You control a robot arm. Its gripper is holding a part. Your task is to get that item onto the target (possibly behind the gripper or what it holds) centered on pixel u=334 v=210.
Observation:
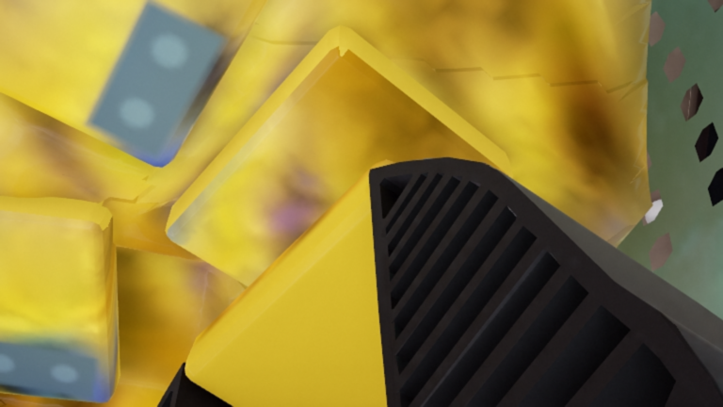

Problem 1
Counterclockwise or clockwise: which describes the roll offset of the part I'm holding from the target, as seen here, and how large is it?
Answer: Counterclockwise, 2°.
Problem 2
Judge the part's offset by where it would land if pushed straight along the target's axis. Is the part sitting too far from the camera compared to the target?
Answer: Yes
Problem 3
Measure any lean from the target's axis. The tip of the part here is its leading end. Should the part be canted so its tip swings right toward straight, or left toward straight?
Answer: Left
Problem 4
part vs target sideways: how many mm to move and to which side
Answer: 6.3 mm, left
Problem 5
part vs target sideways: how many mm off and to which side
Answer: 6.3 mm, right
